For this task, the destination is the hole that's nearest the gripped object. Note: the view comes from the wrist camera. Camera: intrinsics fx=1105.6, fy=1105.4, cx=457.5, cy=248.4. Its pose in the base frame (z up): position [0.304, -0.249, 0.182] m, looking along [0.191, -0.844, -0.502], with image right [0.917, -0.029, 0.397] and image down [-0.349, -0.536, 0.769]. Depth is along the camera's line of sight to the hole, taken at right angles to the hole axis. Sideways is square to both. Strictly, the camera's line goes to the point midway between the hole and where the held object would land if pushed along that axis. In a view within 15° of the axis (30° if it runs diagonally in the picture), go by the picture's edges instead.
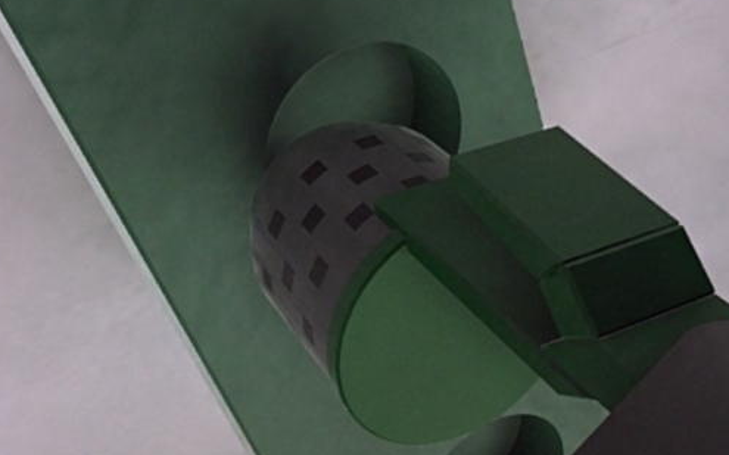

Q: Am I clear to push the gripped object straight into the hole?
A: No. Shift the gripped object 7 mm toward the top of the picture and 5 mm further from the camera. Then push it straight in.
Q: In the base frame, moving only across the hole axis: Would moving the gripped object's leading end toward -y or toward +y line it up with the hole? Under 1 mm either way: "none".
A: -y
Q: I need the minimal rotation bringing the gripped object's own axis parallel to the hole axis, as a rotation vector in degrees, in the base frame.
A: [0, 1, 0]
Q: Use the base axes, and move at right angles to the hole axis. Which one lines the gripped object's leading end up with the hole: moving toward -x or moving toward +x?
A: +x
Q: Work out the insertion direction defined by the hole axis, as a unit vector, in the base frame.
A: [-0.17, -0.38, -0.91]
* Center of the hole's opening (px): [367, 147]
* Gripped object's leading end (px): [336, 206]
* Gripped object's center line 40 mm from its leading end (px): [538, 407]
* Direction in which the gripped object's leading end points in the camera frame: [-0.50, -0.44, 0.75]
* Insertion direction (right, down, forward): [-0.51, -0.44, 0.74]
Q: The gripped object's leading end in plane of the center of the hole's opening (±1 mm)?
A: No
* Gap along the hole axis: 11 mm
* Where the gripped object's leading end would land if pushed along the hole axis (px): [297, 169]
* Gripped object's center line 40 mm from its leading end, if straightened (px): [543, 404]
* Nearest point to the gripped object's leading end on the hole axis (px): [410, 182]
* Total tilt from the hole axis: 1°
